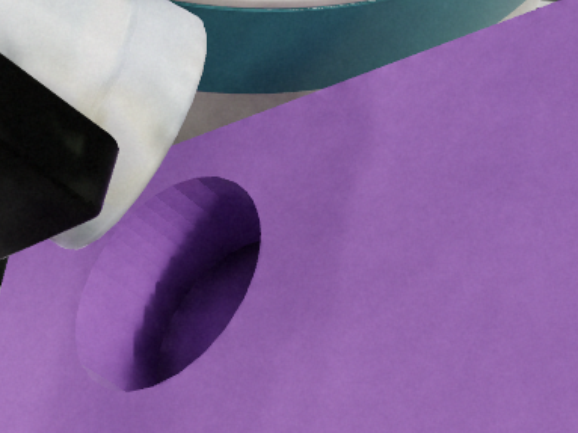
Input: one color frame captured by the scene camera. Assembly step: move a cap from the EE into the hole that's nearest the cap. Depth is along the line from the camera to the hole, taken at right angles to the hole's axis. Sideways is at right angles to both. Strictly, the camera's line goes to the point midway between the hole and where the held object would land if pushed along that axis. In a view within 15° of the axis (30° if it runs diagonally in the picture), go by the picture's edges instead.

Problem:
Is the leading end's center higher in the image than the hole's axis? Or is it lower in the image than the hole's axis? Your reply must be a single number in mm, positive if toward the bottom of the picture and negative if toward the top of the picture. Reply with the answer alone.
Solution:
-10
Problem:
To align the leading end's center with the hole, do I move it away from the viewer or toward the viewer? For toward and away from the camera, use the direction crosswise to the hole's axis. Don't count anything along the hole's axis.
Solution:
Away
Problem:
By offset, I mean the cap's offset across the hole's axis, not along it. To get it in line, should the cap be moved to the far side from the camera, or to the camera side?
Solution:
To the far side from the camera, 11 mm.
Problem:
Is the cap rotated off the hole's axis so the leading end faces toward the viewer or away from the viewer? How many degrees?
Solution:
Toward, 15 deg
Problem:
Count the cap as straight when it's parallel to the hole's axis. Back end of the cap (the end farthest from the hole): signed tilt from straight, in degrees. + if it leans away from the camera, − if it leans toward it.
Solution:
15°
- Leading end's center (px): (132, 135)
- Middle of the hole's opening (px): (163, 280)
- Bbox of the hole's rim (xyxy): [76, 176, 260, 391]
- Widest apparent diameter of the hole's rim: 244 px
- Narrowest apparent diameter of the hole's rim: 146 px
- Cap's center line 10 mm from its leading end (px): (42, 80)
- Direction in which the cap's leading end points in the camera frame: [0.81, 0.43, 0.40]
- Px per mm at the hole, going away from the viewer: 5.3
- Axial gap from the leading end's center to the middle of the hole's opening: 21 mm
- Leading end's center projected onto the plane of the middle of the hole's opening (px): (270, 244)
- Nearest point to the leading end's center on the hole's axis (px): (24, 183)
